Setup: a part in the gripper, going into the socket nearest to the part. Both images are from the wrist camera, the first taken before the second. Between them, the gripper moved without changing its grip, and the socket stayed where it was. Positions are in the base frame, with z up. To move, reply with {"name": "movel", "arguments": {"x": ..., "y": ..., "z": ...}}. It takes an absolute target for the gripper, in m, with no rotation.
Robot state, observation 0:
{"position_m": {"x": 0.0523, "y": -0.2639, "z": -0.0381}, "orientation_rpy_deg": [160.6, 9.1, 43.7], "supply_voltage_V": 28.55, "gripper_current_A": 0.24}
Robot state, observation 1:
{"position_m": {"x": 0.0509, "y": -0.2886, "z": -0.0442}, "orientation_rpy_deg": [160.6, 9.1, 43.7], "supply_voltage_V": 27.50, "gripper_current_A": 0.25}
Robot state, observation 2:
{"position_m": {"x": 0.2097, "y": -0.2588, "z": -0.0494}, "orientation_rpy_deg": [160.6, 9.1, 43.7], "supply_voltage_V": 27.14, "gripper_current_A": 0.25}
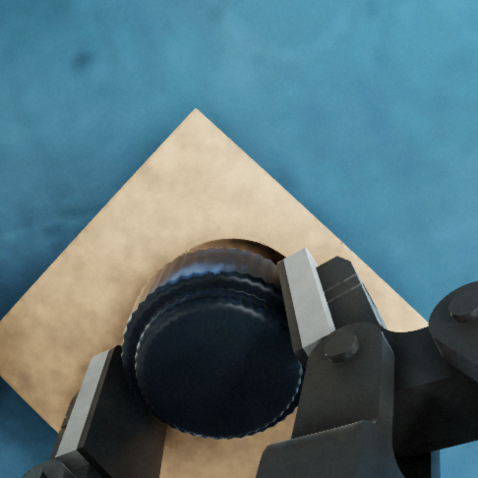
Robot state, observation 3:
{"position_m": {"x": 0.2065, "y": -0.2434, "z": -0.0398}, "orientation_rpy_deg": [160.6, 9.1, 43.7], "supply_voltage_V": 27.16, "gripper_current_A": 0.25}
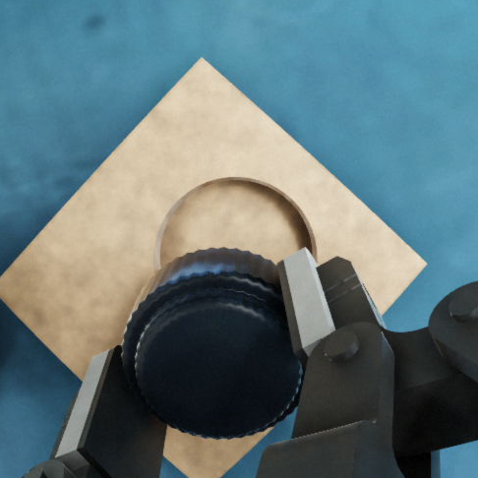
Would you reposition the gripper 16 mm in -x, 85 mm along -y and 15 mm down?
{"name": "movel", "arguments": {"x": 0.1905, "y": -0.3284, "z": -0.0548}}
